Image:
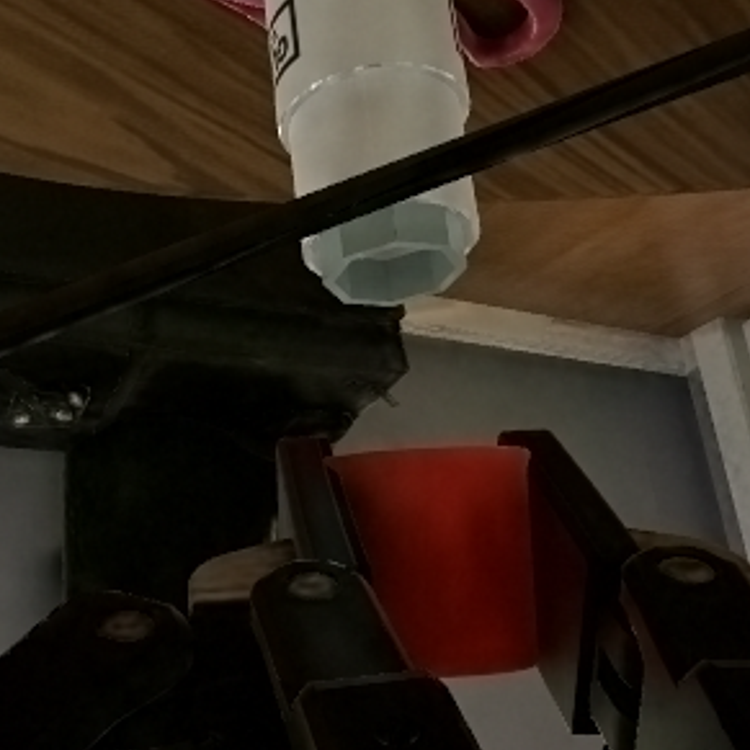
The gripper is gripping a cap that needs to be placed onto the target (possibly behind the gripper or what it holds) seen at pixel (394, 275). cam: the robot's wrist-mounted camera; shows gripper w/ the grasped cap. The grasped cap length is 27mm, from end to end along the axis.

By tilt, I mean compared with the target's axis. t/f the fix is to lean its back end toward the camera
true
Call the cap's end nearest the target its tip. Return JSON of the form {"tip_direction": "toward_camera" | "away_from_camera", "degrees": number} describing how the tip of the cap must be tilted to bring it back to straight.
{"tip_direction": "away_from_camera", "degrees": 14}
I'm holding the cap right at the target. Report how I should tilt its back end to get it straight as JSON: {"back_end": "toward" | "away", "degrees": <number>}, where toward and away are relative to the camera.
{"back_end": "toward", "degrees": 14}
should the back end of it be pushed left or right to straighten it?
right
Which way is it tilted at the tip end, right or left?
right
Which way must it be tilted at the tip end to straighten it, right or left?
left
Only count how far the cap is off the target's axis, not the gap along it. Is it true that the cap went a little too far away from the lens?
Yes
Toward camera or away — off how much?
1.7 mm away from the camera.
